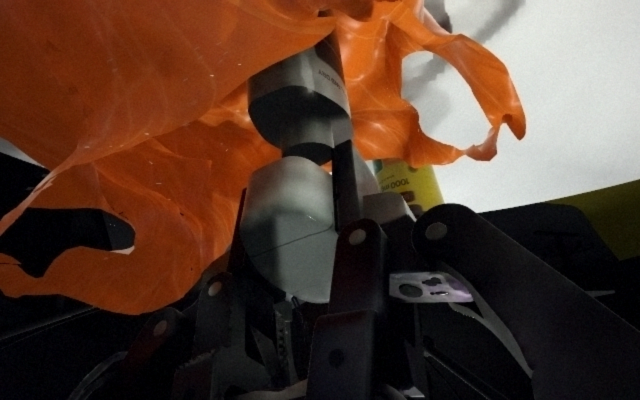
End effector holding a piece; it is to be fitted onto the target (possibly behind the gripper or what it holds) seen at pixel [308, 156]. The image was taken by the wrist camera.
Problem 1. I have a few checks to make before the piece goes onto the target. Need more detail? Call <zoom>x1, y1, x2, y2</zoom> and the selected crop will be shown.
<zoom>170, 80, 410, 320</zoom>
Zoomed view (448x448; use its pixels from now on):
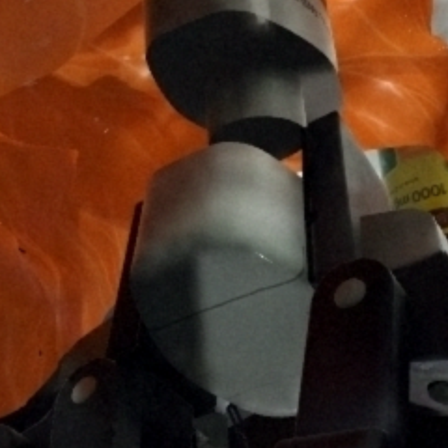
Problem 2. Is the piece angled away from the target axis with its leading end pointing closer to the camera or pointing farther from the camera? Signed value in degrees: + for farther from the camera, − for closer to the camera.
24
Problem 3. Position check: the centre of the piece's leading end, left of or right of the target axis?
left
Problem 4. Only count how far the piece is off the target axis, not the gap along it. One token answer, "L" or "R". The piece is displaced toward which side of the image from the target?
L
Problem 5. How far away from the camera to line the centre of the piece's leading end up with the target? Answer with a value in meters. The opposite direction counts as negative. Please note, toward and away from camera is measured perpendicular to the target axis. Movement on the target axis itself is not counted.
-0.0036
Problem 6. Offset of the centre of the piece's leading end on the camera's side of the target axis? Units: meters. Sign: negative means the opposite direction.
-0.0036
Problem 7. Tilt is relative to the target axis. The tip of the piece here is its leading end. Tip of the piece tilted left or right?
Right
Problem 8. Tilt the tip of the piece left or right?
Left
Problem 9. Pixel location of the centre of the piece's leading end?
(257, 244)
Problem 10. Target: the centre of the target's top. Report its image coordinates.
(258, 143)
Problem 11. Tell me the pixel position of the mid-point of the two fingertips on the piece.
(261, 193)
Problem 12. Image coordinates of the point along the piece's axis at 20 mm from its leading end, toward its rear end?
(255, 336)
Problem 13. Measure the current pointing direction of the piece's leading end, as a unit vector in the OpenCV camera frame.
[-0.01, -0.68, 0.73]
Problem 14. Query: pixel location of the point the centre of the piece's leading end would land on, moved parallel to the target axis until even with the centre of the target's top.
(248, 153)
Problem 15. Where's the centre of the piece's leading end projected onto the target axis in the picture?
(268, 235)
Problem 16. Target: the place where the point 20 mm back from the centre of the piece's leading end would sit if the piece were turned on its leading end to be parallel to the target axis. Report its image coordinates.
(268, 357)
